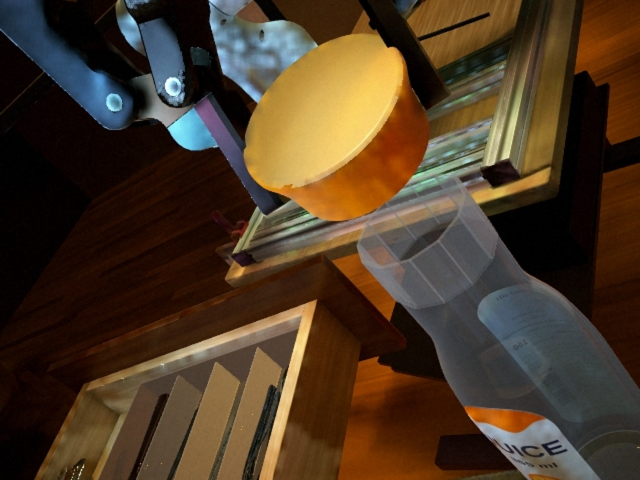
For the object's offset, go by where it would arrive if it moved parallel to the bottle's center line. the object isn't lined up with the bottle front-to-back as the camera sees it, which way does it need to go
back, away from the camera

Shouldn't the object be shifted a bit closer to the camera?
No

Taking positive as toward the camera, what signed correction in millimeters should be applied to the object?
-3 mm

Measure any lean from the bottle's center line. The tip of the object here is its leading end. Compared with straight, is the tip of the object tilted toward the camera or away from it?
The tip is tilted 15° away from the camera.

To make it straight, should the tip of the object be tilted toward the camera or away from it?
The tip should be tilted 15° toward the camera.

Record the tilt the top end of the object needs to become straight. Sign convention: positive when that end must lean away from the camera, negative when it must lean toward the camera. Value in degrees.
15°
